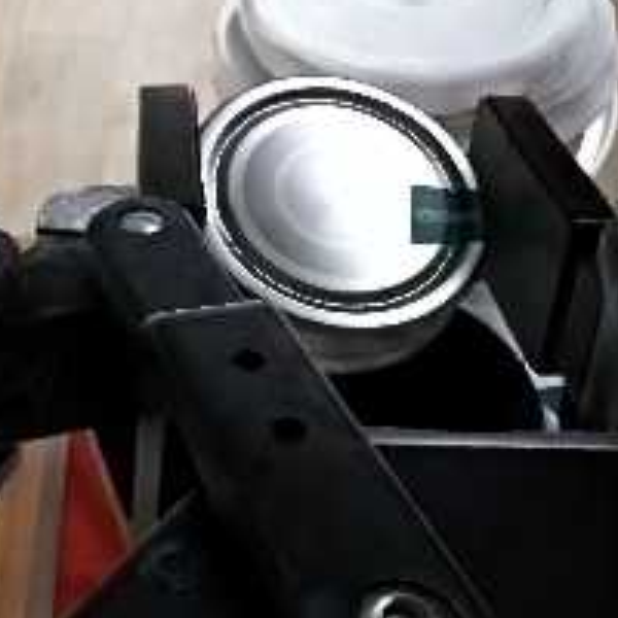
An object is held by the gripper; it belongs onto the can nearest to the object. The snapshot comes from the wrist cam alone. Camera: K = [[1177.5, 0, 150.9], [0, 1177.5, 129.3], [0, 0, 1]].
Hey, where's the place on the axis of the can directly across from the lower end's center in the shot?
(411, 389)
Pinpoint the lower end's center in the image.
(317, 242)
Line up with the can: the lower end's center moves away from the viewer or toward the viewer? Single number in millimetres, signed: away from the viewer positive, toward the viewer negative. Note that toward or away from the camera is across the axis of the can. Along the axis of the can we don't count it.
-19.2
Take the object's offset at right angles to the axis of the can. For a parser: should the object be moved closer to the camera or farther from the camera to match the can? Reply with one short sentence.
It should be moved closer to the camera.
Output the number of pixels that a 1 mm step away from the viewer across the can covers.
6.6
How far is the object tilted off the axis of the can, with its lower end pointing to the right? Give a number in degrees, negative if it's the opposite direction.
-7
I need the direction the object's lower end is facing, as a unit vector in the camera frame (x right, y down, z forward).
[-0.10, 0.60, 0.80]
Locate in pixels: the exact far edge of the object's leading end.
(348, 133)
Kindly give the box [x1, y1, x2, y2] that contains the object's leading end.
[172, 125, 462, 377]
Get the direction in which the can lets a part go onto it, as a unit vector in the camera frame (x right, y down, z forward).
[0.02, 0.63, 0.78]
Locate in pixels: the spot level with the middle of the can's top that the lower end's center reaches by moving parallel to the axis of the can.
(313, 264)
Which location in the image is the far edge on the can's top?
(428, 294)
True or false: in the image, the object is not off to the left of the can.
False
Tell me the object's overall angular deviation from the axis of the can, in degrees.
7°
